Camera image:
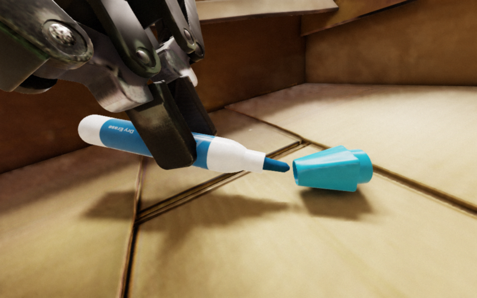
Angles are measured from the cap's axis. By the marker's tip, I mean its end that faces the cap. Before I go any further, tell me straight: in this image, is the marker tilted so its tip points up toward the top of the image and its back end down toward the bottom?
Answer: No

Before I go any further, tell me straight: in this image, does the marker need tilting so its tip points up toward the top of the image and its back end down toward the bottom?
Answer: Yes

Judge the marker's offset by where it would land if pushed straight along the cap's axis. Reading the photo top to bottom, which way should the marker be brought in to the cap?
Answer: Toward the bottom
